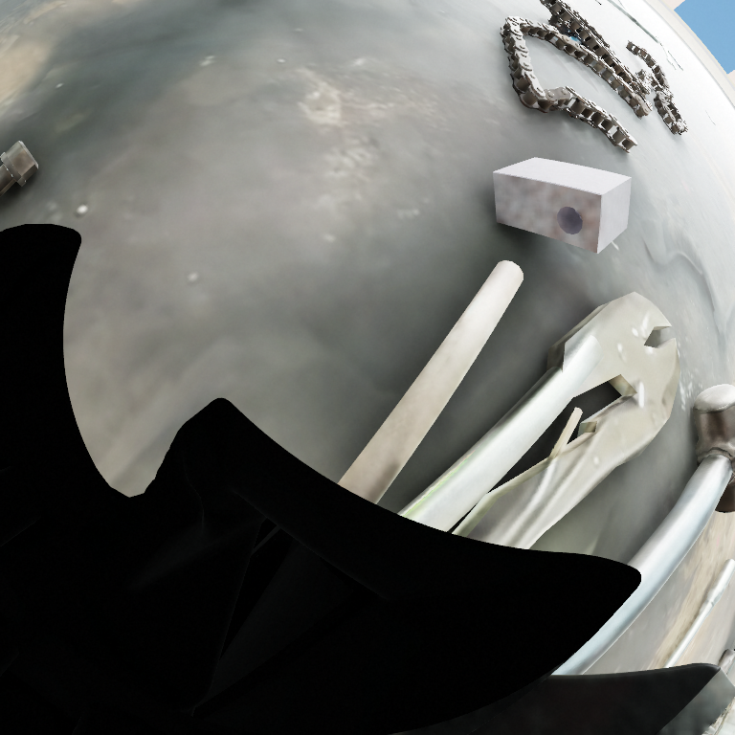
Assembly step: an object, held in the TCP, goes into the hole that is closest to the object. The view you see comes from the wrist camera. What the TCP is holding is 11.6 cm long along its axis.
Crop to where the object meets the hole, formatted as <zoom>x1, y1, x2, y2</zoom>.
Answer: <zoom>400, 150, 610, 360</zoom>
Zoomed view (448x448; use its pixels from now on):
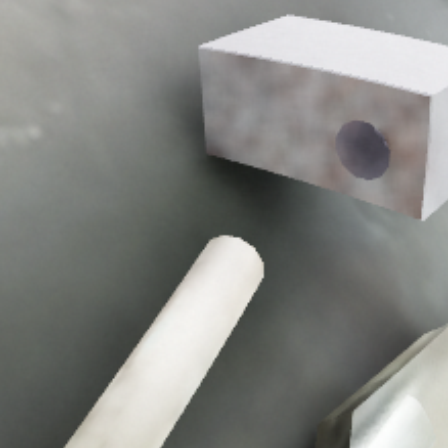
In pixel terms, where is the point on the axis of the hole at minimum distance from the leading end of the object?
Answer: [254, 220]
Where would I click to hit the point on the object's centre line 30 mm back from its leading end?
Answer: [153, 387]
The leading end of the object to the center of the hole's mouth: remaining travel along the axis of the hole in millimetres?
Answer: 36 mm
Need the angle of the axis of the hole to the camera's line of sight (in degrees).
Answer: 32.9°
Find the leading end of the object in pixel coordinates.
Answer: [236, 258]
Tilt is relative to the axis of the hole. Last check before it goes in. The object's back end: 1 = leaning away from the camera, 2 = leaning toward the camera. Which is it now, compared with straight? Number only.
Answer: 2
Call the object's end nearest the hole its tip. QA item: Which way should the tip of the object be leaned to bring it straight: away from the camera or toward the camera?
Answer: The tip should be leaned 4.6° toward the camera.
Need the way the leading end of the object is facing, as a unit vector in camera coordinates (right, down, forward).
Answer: [0.59, -0.71, 0.38]
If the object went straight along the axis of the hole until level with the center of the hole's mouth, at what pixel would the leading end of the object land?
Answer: [345, 184]
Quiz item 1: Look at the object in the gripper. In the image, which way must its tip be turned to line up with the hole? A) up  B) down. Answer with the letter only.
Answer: B
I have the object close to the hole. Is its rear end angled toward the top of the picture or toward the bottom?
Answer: Bottom
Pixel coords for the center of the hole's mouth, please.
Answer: [362, 150]
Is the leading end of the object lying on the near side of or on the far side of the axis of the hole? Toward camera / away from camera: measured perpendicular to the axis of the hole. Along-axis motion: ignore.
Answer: far side
